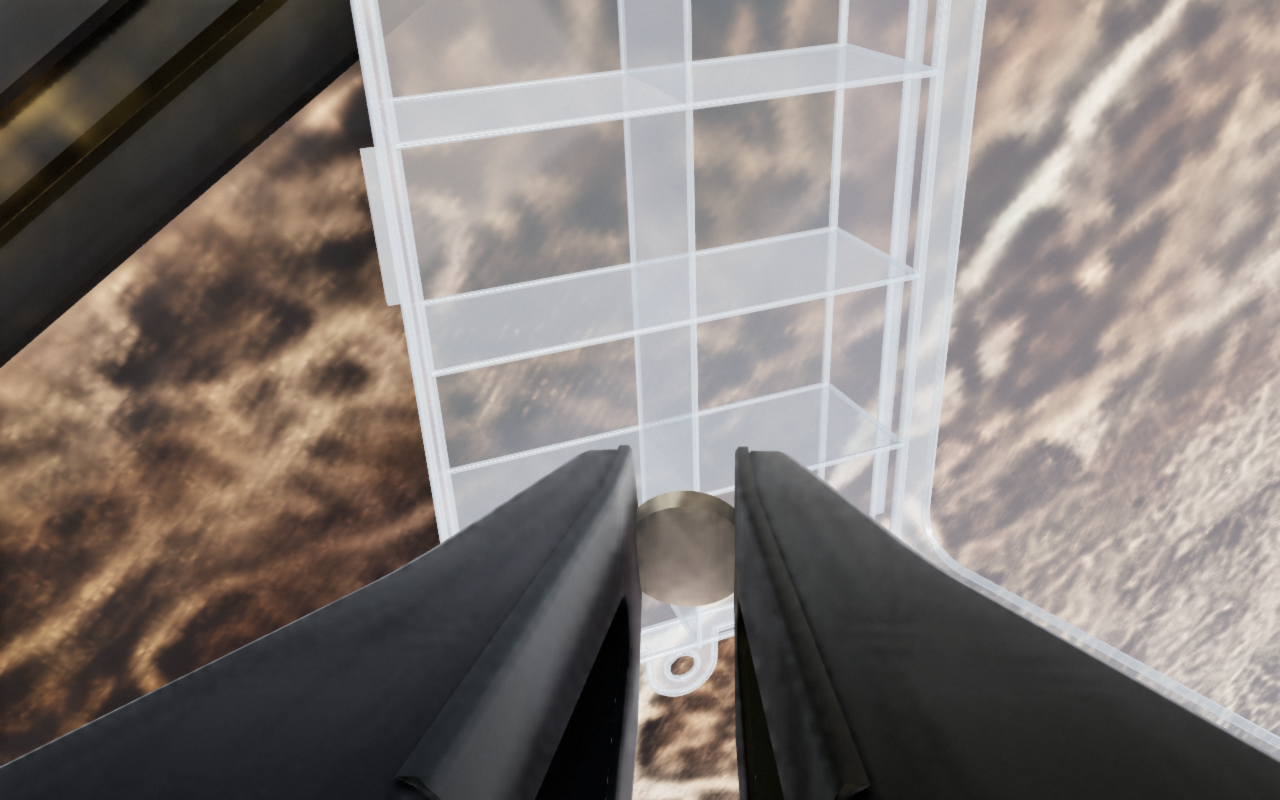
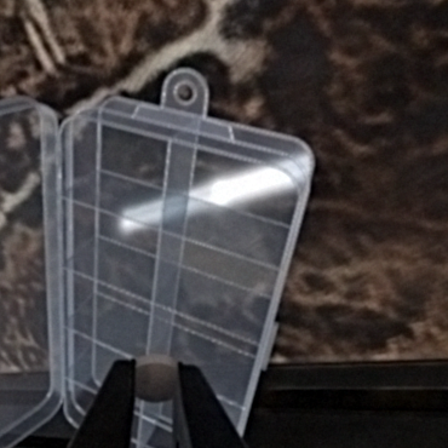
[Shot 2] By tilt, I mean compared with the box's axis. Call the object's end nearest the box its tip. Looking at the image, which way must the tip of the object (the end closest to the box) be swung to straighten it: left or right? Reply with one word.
right
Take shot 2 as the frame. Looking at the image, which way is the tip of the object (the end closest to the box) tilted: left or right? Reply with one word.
left
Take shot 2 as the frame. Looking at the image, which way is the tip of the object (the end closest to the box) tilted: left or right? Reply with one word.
left
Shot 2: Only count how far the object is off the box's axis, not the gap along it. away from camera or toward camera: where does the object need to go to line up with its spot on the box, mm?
away from camera, 20 mm
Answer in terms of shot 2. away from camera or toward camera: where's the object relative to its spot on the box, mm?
toward camera, 20 mm
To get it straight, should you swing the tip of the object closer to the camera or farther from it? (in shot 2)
closer
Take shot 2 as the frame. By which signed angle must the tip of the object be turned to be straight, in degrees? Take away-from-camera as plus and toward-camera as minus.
-10°
